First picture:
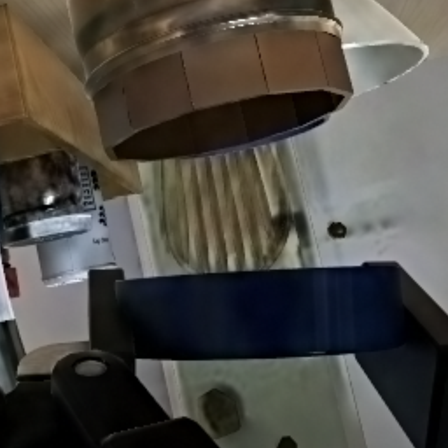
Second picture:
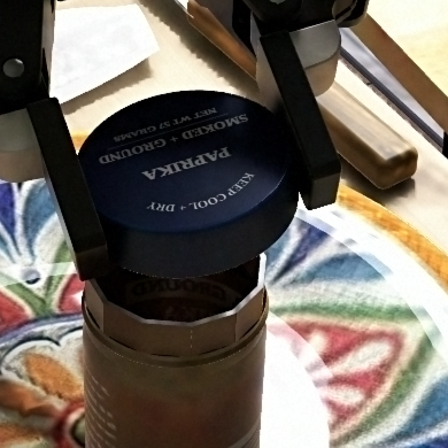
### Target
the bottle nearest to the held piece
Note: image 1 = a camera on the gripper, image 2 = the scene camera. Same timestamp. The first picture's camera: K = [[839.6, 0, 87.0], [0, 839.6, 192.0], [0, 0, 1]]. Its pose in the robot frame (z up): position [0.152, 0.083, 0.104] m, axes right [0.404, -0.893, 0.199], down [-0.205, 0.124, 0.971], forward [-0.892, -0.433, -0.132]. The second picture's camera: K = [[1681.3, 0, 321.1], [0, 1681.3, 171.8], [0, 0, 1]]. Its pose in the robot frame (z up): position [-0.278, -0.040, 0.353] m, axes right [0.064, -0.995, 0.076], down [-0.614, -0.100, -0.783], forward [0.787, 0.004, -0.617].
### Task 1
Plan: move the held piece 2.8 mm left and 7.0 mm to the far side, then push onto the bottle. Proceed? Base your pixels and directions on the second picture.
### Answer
Not yet. Swing the held piece's tail end 8 degrees right and 3 degrees to the far side, pivoting on its leading end. Then make that move, and push it straight on.
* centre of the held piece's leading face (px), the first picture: [253, 274]
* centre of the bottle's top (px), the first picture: [225, 130]
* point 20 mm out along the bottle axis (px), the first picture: [251, 240]
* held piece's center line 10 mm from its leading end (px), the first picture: [257, 329]
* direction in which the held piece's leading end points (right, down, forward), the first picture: [-0.05, -0.99, 0.13]
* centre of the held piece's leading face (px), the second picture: [190, 201]
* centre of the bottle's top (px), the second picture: [176, 264]
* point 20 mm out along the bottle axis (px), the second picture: [178, 201]
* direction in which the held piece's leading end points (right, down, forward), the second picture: [0.07, 0.75, 0.66]
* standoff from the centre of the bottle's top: 25.9 mm
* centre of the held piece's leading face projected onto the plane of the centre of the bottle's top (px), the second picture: [187, 283]
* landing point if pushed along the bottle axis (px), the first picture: [221, 138]
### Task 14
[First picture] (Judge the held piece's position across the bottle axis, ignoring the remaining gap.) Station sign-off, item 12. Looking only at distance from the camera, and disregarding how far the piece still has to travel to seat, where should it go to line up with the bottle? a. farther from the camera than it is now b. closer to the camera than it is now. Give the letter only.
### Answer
b
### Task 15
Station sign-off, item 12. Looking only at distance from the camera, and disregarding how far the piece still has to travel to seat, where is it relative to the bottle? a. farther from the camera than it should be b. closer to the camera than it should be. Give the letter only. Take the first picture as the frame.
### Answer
a
